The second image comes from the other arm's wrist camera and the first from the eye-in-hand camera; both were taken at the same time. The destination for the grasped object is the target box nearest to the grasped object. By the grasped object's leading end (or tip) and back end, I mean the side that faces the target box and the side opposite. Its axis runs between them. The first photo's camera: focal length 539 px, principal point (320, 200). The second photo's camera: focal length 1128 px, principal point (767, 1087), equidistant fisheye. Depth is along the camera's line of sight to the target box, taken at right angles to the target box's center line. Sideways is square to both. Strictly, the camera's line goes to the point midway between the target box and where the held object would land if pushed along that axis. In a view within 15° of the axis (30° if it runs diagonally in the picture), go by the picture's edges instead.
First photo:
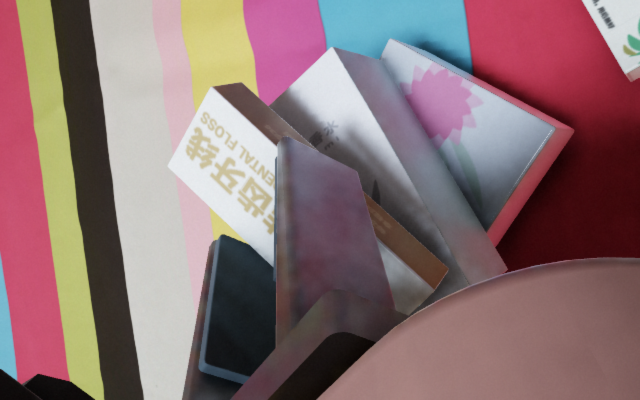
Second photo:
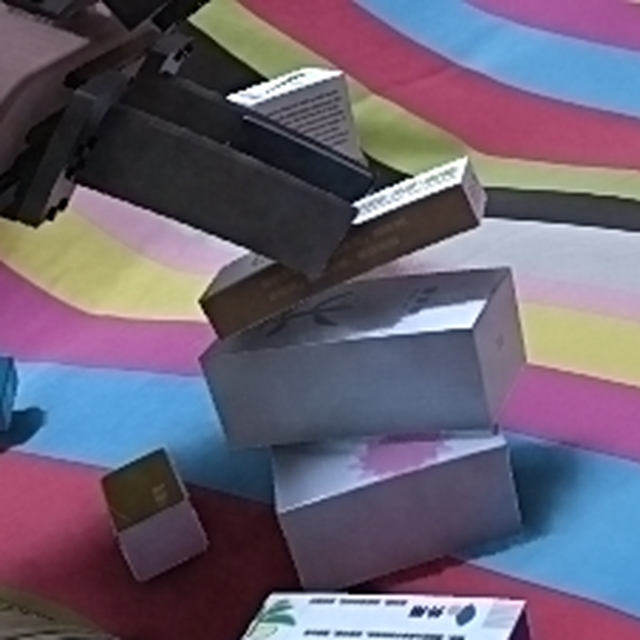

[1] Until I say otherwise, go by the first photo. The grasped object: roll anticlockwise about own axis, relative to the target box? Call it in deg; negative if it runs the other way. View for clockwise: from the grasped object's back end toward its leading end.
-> 14
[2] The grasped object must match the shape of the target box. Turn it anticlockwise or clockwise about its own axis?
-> Clockwise
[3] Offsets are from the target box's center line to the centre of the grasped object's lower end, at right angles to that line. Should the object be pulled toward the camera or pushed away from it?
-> pulled
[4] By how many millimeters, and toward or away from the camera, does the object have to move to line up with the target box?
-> 4.9 mm toward the camera.
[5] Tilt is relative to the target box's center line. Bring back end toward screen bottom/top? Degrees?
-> Toward screen top, 13°
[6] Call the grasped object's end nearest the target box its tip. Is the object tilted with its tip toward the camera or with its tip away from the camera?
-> It's tilted 6° with its tip away from the camera.
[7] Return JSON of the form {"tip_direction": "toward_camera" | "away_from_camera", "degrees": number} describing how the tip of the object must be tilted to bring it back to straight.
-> {"tip_direction": "toward_camera", "degrees": 6}
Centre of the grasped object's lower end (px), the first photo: (313, 207)
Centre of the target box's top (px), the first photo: (347, 197)
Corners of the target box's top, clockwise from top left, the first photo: (246, 123), (332, 43), (476, 292), (361, 348)
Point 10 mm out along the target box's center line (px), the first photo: (329, 200)
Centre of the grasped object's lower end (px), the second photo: (353, 265)
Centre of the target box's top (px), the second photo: (352, 307)
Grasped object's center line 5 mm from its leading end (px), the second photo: (345, 251)
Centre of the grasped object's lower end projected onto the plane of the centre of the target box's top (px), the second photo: (361, 299)
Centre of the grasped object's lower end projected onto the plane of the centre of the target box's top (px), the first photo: (334, 204)
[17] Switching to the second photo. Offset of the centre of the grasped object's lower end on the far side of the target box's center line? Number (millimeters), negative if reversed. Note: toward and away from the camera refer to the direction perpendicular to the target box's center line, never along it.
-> 4.4
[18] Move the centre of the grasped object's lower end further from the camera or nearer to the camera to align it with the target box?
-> Nearer
